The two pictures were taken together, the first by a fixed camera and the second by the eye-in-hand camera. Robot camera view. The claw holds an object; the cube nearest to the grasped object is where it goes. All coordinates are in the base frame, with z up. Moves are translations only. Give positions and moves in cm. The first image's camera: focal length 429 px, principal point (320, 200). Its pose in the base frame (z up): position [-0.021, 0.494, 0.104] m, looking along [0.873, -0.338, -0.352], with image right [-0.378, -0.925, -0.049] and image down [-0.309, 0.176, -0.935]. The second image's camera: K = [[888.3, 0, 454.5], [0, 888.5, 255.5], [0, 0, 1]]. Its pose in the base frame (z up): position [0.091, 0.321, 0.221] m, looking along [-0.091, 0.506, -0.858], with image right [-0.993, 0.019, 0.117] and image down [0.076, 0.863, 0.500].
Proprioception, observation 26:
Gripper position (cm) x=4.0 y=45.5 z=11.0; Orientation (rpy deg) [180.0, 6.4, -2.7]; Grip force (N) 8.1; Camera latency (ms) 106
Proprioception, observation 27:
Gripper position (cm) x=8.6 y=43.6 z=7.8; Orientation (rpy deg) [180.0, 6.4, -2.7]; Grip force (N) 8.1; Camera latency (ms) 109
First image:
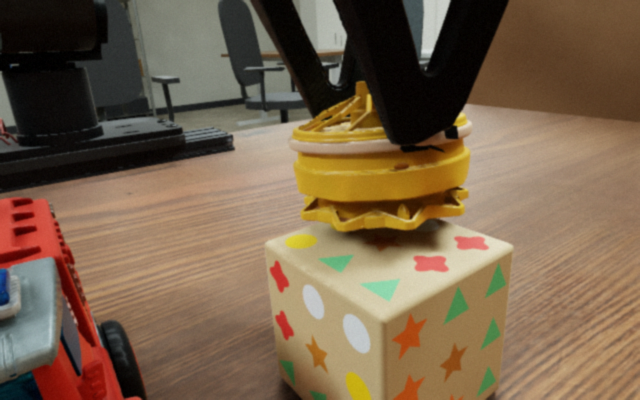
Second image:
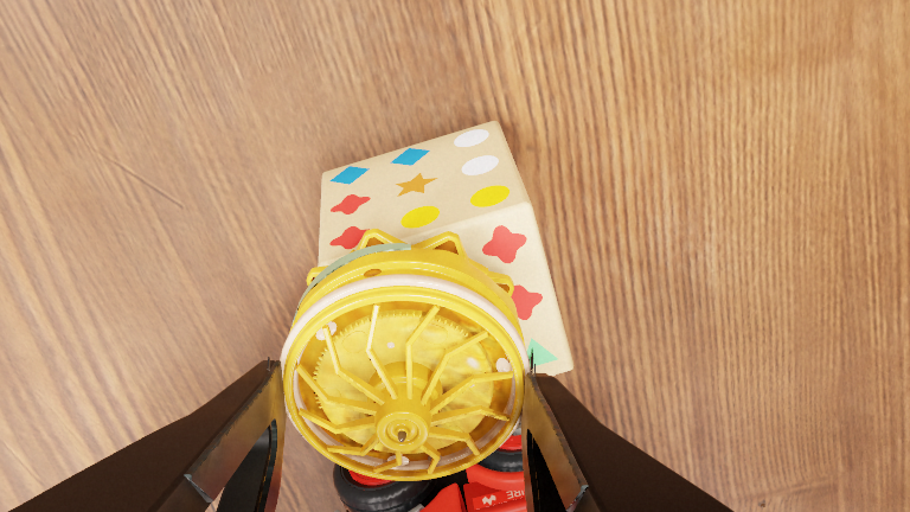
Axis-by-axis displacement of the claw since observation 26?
x=4.6 y=-1.9 z=-3.2
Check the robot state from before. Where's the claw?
x=8.6 y=43.6 z=7.8
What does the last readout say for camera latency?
109 ms
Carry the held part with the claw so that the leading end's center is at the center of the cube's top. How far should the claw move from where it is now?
x=-1.1 y=0.6 z=-0.6
